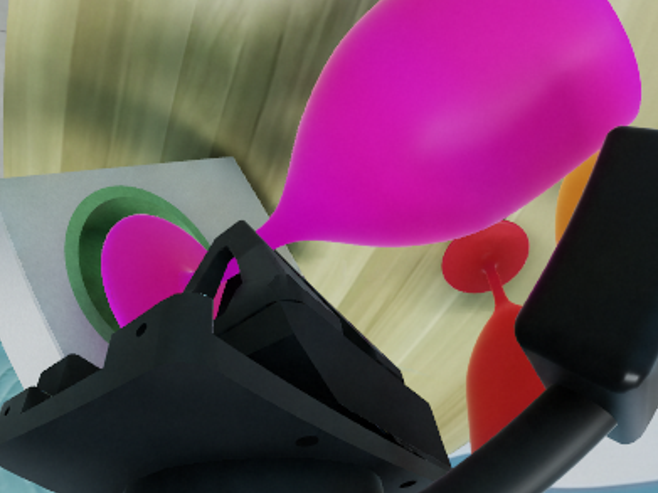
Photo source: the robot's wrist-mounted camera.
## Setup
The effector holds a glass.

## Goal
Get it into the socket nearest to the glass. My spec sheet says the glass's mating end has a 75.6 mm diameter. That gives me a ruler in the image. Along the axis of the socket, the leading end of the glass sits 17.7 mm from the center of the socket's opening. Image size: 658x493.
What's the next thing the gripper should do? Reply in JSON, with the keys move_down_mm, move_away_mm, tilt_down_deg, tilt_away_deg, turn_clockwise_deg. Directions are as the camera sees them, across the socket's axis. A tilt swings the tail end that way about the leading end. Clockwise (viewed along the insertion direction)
{"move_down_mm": -13.3, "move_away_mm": 15.5, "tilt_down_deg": 1, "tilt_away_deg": -7, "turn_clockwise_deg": 0}
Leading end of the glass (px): (177, 296)
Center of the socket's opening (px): (156, 273)
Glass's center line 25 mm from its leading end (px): (223, 267)
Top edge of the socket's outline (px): (111, 199)
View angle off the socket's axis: 46 deg
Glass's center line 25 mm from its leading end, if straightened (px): (221, 271)
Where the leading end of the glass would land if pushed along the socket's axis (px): (151, 312)
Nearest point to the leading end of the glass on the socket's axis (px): (181, 256)
